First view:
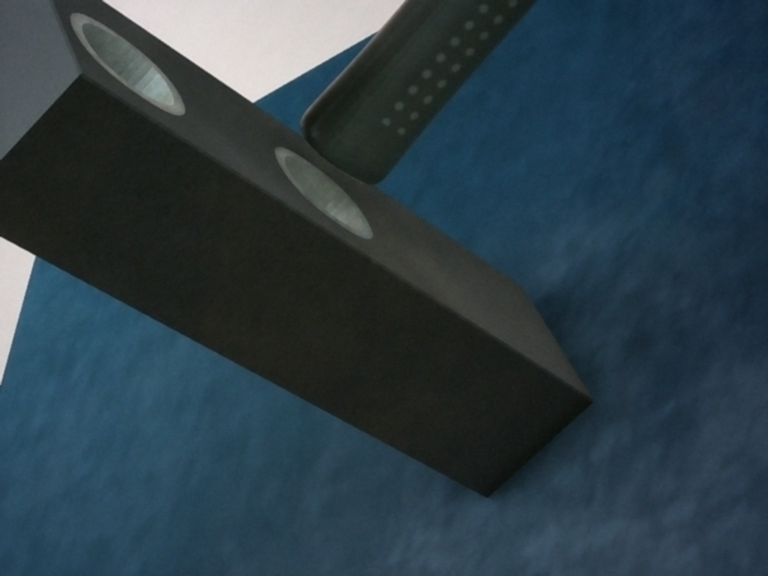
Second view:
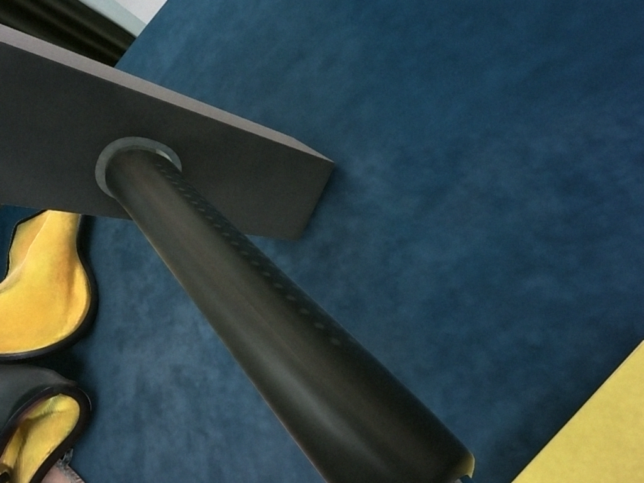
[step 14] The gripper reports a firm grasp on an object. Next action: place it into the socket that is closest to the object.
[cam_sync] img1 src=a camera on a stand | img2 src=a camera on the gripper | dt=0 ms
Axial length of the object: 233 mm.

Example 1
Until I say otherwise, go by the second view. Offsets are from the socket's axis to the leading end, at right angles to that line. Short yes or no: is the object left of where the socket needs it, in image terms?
Yes

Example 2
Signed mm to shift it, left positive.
-2.4 mm

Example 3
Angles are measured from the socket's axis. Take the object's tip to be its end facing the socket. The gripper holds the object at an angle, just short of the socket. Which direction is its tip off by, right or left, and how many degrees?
Right, 1.9 degrees

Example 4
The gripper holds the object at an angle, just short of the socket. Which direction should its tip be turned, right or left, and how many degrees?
Left, 1.9 degrees

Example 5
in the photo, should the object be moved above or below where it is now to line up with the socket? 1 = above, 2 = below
2

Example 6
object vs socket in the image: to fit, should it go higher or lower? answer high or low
low

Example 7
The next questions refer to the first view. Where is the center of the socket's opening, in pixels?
[324, 192]

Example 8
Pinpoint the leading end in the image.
[335, 156]

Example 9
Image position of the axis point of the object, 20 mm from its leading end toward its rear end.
[393, 90]

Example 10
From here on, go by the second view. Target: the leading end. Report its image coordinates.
[140, 175]

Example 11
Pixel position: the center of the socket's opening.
[141, 172]

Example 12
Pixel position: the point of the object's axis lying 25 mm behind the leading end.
[167, 205]

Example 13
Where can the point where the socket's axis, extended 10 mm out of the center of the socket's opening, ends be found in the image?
[151, 183]

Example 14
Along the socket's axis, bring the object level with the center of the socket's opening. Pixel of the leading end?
[131, 165]

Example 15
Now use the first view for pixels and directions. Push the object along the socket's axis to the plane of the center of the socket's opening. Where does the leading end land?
[310, 181]

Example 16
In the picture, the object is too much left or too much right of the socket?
Too much left
